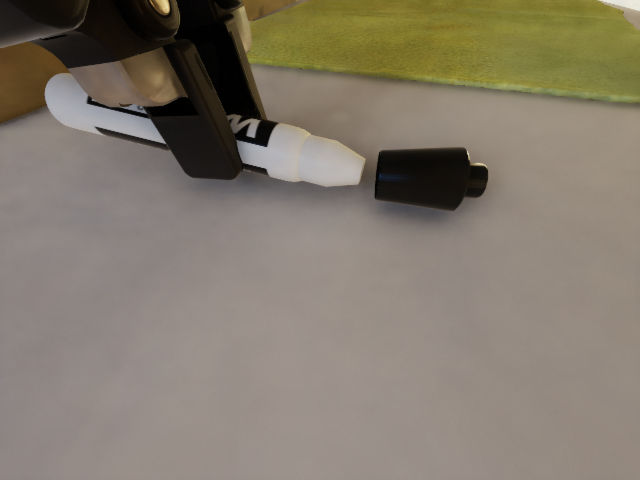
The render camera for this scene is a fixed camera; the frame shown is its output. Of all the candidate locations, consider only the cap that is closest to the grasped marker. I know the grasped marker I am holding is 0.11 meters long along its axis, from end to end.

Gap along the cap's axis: 5 mm
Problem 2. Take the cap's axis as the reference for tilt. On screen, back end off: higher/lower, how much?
Higher, 10°
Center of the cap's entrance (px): [378, 175]
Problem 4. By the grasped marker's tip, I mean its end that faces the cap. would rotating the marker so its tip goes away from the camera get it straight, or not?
yes
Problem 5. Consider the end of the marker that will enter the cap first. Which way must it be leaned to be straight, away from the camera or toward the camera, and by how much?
Away from the camera, 4°
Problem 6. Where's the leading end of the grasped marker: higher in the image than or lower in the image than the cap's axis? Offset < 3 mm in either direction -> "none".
none
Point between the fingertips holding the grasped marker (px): [232, 157]
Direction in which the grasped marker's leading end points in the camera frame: [0.95, 0.27, -0.14]
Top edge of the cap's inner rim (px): [380, 150]
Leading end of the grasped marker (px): [361, 171]
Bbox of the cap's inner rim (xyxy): [375, 151, 381, 199]
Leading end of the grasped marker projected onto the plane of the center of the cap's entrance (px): [378, 172]
